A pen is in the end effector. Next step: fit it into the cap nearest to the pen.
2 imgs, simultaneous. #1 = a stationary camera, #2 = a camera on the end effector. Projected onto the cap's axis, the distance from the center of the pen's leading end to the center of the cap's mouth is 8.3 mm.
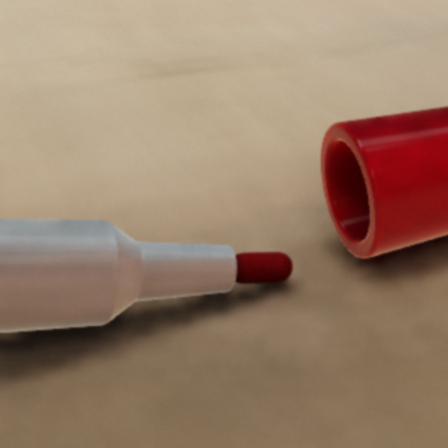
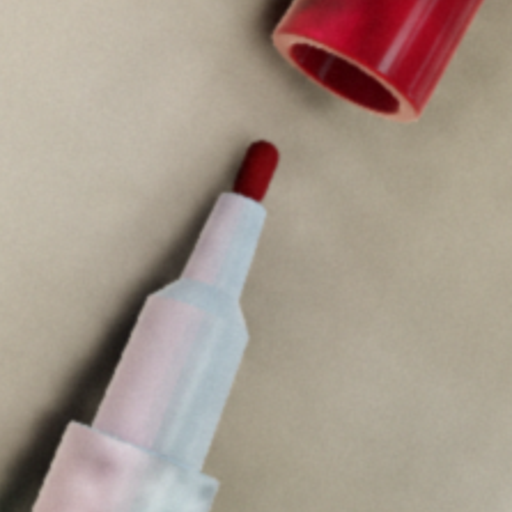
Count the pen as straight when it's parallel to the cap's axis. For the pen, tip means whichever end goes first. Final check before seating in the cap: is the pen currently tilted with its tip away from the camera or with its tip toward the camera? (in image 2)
It is tilted with its tip 10° away from the camera.

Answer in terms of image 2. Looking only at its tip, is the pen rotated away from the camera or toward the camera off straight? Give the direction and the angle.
Away from the camera, 10°

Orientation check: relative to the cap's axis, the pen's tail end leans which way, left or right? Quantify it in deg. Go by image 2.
right, 9°

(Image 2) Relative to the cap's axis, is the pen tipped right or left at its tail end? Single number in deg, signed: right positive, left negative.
+9

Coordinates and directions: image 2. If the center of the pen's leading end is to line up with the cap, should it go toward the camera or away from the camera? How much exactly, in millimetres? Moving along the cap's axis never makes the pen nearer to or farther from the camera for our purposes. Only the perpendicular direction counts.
toward, 6 mm

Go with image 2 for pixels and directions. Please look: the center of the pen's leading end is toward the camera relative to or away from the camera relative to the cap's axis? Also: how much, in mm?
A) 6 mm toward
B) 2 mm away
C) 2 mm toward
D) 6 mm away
D
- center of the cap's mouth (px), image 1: (346, 191)
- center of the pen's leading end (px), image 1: (290, 266)
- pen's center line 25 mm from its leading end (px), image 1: (51, 273)
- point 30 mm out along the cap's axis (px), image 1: (73, 251)
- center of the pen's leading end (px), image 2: (267, 143)
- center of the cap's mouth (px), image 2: (343, 79)
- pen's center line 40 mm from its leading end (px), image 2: (122, 507)
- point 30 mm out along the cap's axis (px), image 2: (188, 338)
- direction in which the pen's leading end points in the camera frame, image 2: [0.37, -0.90, 0.22]
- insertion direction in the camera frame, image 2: [0.52, -0.86, 0.05]
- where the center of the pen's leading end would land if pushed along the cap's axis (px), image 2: (308, 75)
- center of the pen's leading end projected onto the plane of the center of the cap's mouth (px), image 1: (358, 249)

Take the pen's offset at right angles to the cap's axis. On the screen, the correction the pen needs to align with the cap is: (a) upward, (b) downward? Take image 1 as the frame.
(a) upward

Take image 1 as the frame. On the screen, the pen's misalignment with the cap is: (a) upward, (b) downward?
(b) downward
